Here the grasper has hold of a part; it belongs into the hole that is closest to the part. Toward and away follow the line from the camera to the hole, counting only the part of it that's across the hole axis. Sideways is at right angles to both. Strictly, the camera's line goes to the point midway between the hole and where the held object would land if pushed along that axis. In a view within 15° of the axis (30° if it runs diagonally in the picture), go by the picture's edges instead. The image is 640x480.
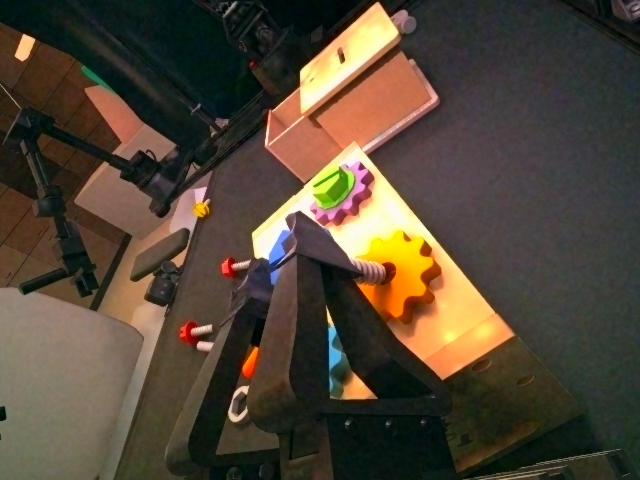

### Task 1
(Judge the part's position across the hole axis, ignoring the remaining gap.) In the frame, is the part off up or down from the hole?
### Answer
down
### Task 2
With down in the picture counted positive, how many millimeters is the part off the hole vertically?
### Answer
2 mm
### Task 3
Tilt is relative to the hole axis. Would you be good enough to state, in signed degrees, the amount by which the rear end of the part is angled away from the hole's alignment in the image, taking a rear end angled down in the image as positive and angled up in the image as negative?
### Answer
+20°
